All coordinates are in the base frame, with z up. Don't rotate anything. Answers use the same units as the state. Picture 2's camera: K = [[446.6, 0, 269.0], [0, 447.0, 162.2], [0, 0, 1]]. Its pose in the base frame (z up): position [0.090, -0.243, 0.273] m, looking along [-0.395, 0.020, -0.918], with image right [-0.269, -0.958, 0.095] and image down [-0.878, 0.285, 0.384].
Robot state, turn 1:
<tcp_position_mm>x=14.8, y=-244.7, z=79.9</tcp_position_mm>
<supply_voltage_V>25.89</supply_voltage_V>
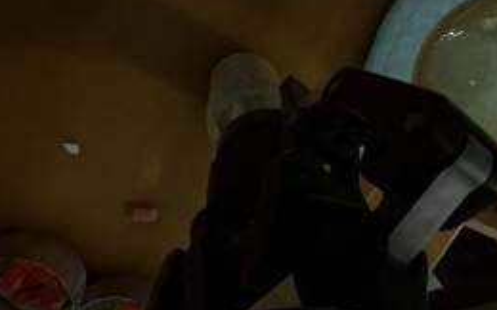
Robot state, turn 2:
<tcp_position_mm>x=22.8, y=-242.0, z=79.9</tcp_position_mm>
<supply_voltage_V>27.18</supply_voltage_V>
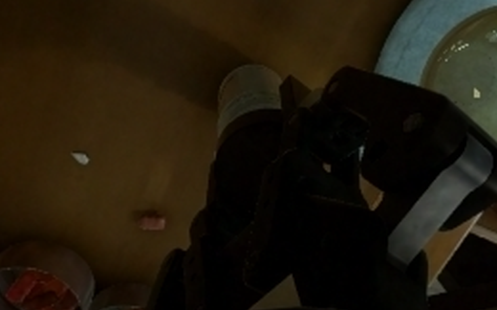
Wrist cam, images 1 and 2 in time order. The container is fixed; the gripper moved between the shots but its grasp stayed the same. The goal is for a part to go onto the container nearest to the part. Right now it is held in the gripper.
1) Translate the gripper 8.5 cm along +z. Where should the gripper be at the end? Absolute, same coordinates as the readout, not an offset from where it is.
x=22.8, y=-242.0, z=164.9
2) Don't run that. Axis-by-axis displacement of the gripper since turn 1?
x=8.0, y=2.7, z=0.0
